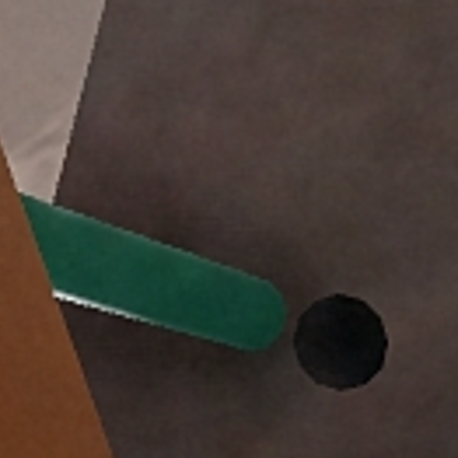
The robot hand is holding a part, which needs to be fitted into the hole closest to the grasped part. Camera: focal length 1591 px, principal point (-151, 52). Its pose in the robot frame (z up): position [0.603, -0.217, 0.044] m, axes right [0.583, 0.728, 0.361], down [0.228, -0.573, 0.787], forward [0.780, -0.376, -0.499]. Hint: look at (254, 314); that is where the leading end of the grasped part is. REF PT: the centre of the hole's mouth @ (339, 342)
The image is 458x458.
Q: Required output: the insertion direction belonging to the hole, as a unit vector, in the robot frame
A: [1.00, 0.00, 0.00]
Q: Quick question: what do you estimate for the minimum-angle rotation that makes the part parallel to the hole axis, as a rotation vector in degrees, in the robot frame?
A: [0, 5, -3]
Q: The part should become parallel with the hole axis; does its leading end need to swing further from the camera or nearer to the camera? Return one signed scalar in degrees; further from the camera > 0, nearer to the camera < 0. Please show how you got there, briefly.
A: If it were straight, the part would be seen about 22° from end-on
It's seen about 28° from end-on
Its back end leans 28 - 22 = 6° further from the camera, so its leading end points nearer to the camera
=> 6
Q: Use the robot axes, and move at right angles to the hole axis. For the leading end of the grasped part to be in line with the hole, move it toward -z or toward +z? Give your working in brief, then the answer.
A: Move toward the bottom of the picture ≈ 0.4 mm, along [0.00, -0.69, 0.72]
Move further from the camera ≈ -5.9 mm, along [0.00, -0.72, -0.69]
z: 0.4 × 0.72 + -5.9 × -0.69 = 4.4 mm
=> +z
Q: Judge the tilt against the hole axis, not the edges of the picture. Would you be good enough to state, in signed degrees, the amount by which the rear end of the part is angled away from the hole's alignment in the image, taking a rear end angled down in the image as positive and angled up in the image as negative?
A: -2°
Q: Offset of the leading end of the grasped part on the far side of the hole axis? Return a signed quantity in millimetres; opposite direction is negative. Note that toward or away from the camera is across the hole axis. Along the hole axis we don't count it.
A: 5.9
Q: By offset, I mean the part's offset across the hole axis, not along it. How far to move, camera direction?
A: 5.9 mm toward the camera.
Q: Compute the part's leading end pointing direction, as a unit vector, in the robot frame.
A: [1.00, 0.05, 0.09]
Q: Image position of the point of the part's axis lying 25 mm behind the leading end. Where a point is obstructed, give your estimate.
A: (51, 250)
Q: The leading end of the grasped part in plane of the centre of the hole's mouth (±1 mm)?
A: Yes
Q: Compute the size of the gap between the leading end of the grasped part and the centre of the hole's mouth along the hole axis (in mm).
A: 0.6 mm
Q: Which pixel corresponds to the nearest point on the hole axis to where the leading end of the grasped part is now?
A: (336, 341)
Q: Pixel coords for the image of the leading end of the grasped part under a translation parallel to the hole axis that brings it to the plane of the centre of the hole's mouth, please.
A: (257, 315)
